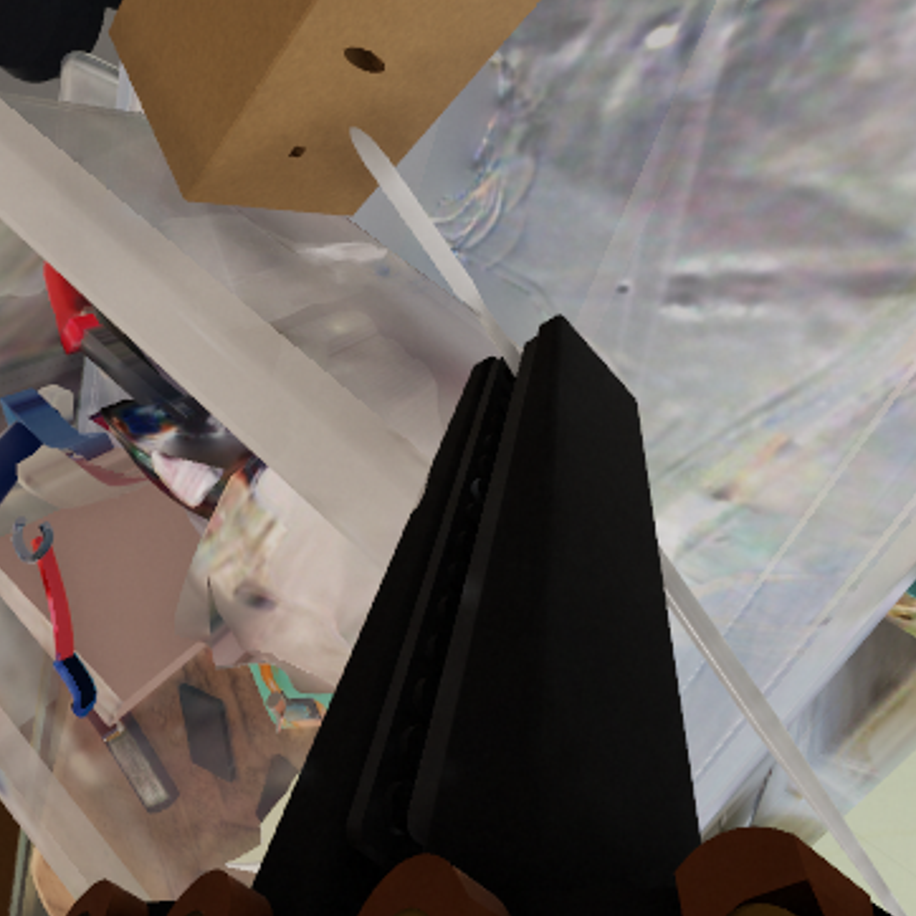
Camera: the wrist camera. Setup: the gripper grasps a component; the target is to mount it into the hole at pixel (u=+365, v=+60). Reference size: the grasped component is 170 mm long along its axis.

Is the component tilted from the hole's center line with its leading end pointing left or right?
left
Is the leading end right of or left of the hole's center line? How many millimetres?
left, 7.3 mm
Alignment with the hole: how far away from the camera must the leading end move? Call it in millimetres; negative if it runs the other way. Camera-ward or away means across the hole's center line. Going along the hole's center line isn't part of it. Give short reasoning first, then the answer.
Leading end at (354, 128), hole at (365, 60)
Gap along the axis ≈ 8.5 mm
Pushed straight in, it lands at (331, 91)
Its miss has a component of 8.3 px away from the camera
Scale that way ≈ 4.35 px/mm
Offset = 8.3 / 4.35 = 1.9 mm
Answer: -1.9
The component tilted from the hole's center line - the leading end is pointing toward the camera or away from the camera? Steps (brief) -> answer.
If it were straight, the component would be seen about 53° from end-on
It's seen about 71° from end-on
Its tail end leans 71 - 53 = 18° away from the camera, so its leading end points toward the camera
Answer: toward
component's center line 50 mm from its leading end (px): (531, 384)
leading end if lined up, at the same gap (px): (389, 97)
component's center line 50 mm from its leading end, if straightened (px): (516, 398)
